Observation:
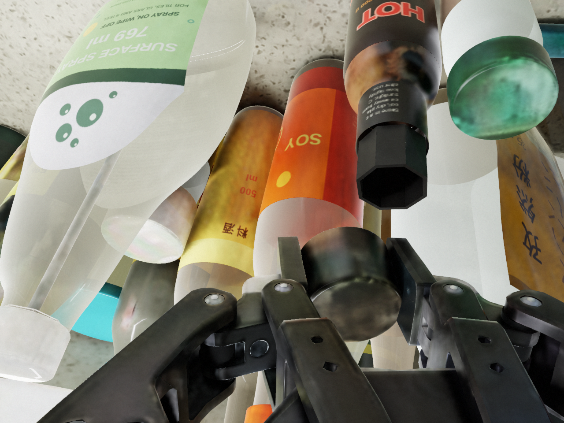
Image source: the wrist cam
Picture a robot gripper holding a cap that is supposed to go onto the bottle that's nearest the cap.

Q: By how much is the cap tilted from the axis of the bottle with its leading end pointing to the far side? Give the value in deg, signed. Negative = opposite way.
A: 13
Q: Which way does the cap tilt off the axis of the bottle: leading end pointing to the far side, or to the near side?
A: far side
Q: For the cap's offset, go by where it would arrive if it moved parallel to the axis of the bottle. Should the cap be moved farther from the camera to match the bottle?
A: No
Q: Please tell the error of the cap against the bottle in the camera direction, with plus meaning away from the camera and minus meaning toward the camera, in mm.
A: +8.1 mm
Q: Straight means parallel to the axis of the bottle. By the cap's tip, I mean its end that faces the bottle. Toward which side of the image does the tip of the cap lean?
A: Left
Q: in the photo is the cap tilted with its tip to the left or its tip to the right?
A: left
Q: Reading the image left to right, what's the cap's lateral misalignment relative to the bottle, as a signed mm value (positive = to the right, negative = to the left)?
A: -17.1 mm
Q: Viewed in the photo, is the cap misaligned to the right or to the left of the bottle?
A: Left
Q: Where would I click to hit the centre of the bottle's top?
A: [391, 187]
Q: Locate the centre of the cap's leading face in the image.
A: [342, 260]
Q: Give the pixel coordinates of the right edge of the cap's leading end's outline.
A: [388, 257]
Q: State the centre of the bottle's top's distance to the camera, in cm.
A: 18.4 cm
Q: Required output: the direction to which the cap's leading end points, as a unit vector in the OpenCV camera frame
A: [-0.03, -0.62, 0.78]
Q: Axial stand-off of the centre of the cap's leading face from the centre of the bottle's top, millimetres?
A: 29.5 mm
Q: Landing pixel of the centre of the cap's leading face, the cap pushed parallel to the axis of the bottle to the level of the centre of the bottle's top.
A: [347, 199]
